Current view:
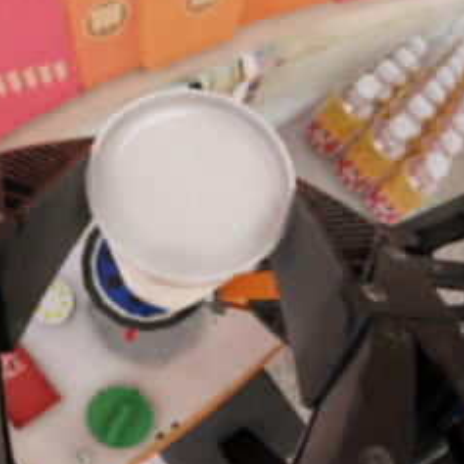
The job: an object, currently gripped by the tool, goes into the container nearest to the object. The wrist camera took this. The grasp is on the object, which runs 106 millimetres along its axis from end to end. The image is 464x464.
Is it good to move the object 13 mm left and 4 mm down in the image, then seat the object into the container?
Yes. It's already straight, so go ahead.
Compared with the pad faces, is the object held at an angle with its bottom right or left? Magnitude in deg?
0°
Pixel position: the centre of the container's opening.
[147, 263]
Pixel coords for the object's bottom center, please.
[170, 255]
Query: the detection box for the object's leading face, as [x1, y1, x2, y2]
[117, 205, 223, 308]
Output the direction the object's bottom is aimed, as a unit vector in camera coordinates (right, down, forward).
[-0.06, 0.31, 0.95]
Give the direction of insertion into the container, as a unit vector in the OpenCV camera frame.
[-0.07, 0.30, 0.95]
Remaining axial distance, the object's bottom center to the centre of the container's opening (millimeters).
Unclear when looking along the axis: roughly 0 to 20 mm. A side view would settle it.
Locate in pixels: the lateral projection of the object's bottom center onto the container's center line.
[147, 261]
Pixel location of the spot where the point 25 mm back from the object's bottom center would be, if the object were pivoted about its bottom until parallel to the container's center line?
[174, 244]
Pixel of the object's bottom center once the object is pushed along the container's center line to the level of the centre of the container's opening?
[169, 257]
